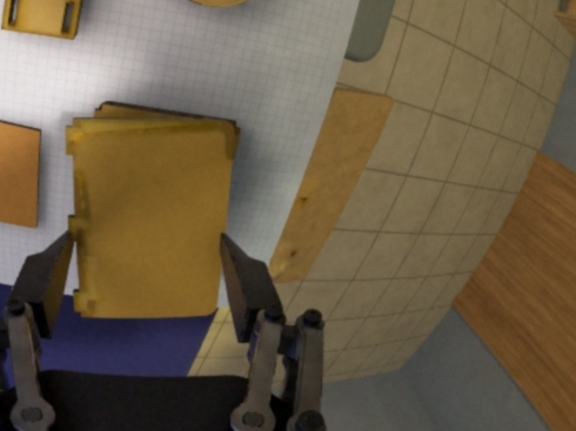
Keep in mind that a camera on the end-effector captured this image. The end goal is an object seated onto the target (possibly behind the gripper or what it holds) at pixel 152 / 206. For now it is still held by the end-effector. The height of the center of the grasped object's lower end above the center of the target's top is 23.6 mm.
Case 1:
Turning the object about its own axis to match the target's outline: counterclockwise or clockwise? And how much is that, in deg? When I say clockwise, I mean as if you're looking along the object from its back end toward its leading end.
8 deg clockwise
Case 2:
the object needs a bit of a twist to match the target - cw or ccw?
cw
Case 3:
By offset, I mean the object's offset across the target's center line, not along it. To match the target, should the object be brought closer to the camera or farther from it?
Farther
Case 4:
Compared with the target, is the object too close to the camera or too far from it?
Too close
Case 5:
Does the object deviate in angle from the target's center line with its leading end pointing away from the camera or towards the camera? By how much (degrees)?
11 deg away
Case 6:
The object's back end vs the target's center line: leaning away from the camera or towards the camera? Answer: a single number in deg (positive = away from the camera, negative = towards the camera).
-11
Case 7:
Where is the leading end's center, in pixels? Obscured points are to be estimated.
(147, 228)
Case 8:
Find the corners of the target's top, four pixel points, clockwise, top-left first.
(95, 101), (243, 126), (196, 281), (75, 269)
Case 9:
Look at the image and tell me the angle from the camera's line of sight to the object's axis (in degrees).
26
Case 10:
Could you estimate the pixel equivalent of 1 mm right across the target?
1.9
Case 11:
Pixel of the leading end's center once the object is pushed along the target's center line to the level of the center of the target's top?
(145, 201)
